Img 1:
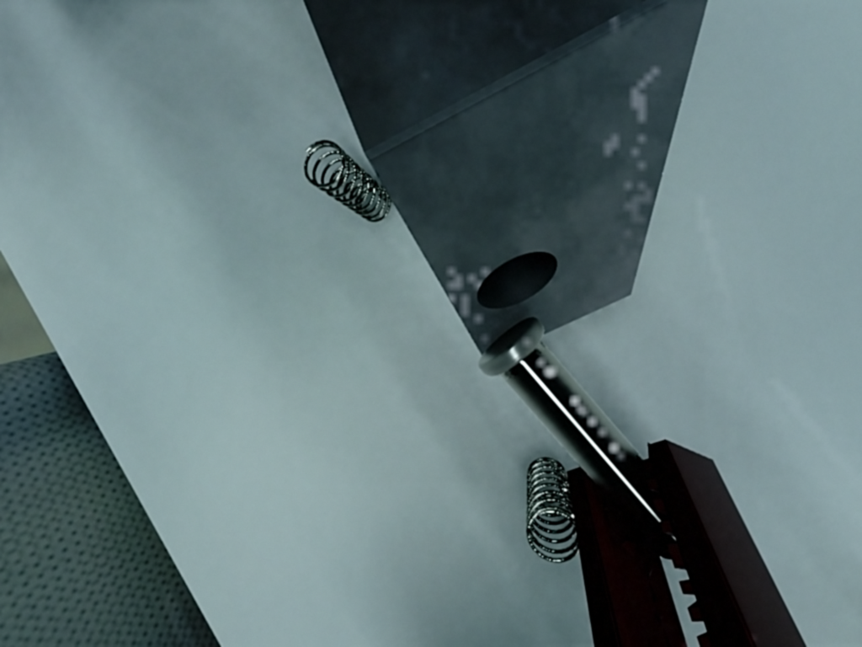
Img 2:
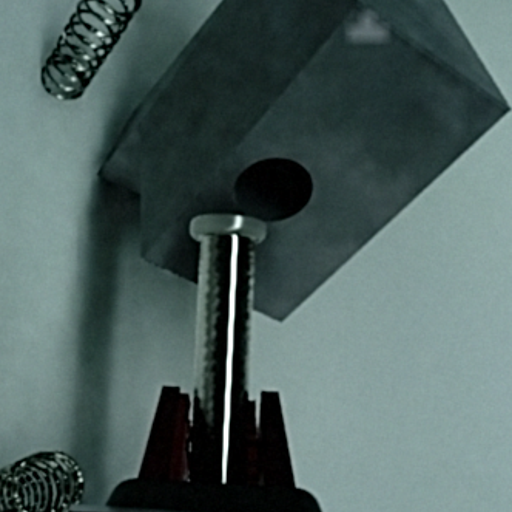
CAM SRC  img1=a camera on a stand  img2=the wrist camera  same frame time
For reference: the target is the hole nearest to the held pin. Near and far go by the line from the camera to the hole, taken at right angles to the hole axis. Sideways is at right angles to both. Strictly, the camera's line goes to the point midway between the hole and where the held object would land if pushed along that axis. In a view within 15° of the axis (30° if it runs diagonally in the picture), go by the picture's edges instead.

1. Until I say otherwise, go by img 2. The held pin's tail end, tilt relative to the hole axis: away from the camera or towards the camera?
Away
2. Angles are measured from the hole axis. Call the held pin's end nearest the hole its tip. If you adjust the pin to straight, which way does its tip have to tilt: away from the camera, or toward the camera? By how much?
Away from the camera, 36 degrees
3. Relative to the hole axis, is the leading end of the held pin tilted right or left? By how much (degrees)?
11° right
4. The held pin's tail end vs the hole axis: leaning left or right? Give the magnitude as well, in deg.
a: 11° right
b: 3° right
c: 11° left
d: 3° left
c
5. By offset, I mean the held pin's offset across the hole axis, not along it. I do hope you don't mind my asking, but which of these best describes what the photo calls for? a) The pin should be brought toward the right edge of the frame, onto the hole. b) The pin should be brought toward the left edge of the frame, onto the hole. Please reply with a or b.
a
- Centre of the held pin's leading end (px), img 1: (504, 340)
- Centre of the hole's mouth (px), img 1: (517, 282)
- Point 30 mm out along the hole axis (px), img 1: (591, 414)
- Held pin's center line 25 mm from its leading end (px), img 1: (578, 424)
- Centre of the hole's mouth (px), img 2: (272, 191)
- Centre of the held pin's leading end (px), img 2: (228, 221)
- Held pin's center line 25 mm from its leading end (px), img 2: (223, 335)
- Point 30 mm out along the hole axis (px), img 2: (290, 284)
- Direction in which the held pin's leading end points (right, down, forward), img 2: [0.05, -0.99, 0.16]
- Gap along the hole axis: 7.4 mm
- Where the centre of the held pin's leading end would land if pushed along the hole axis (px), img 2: (225, 200)
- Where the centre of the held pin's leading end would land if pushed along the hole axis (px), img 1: (491, 313)
